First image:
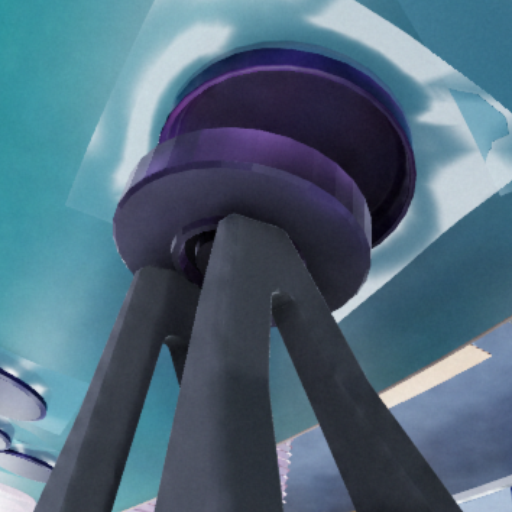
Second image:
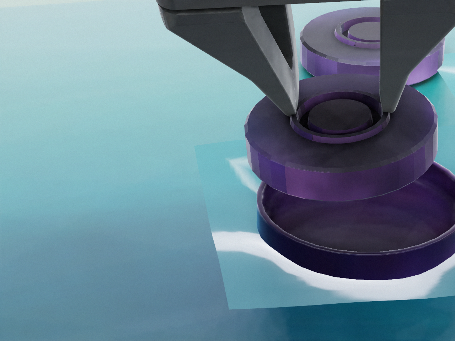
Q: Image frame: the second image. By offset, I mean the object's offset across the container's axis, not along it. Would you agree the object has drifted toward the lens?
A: No
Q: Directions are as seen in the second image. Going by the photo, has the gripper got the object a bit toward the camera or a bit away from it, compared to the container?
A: A bit away from the camera, 4.1 mm.
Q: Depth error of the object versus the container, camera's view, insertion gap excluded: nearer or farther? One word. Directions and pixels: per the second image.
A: farther
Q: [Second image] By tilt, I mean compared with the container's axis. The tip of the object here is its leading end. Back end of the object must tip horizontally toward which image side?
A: Right
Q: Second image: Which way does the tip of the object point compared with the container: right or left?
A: Right
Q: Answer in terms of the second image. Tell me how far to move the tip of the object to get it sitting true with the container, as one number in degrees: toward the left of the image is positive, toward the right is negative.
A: 4°
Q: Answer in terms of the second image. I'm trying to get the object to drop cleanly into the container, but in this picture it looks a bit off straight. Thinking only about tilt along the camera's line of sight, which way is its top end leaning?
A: Toward the camera
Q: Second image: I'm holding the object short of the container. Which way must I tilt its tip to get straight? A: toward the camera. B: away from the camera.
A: A
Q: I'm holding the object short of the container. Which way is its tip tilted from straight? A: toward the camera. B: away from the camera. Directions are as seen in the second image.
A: B
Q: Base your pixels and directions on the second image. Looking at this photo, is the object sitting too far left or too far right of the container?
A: It's sitting too far left.
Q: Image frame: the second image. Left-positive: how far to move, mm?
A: -6.2 mm
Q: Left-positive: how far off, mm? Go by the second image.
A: 6.2 mm
